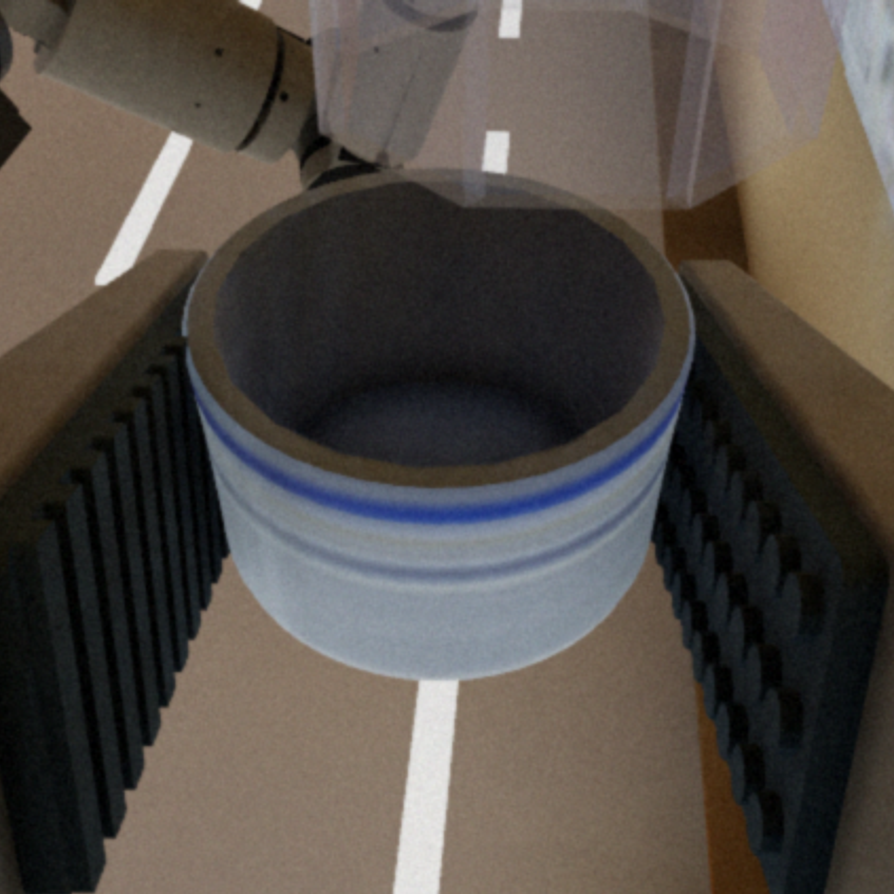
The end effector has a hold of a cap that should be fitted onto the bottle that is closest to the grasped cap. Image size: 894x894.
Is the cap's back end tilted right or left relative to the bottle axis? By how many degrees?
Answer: Left, 1°
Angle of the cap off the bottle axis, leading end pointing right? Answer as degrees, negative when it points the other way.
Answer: 1
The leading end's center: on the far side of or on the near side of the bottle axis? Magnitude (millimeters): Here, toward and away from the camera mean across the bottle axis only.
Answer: Far side, 1.5 mm
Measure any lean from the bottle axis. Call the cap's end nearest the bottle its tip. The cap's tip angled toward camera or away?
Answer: toward
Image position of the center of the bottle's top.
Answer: (565, 91)
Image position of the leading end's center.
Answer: (439, 307)
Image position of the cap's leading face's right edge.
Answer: (695, 316)
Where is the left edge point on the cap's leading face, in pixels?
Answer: (184, 298)
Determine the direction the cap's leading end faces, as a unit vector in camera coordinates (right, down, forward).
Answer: [0.01, -0.62, -0.79]
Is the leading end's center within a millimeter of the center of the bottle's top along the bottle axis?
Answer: No
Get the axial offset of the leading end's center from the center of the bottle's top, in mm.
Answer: 15.1 mm
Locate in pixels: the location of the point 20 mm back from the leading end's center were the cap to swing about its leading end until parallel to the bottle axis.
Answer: (440, 528)
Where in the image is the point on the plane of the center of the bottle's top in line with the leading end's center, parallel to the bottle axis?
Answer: (437, 77)
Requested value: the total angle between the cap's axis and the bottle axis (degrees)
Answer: 5°
